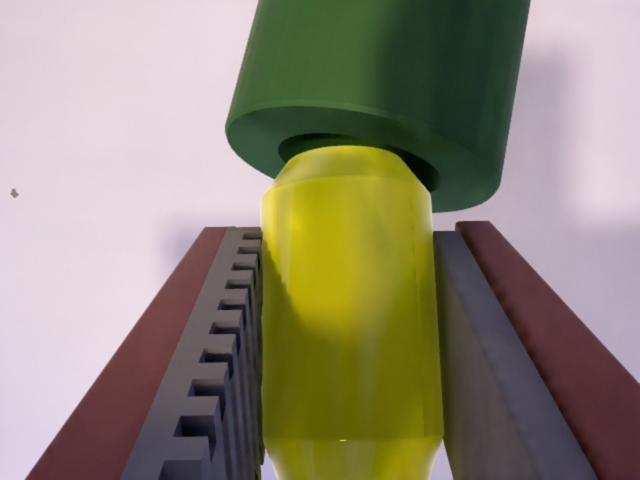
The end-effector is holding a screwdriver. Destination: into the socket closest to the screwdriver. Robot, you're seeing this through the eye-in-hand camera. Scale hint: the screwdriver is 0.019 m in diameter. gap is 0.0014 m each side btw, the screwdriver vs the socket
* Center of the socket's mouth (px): [358, 168]
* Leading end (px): [343, 165]
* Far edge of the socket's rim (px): [352, 192]
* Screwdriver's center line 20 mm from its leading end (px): [350, 344]
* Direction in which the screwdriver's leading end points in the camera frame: [-0.03, -0.97, 0.23]
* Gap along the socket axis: 4.0 mm
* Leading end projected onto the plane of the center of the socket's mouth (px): [350, 132]
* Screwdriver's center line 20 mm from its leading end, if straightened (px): [304, 340]
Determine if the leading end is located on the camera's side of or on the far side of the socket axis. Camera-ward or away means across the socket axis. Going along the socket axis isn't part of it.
Camera's side
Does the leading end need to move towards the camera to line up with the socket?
No
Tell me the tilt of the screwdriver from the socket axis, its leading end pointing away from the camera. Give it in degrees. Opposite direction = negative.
+1
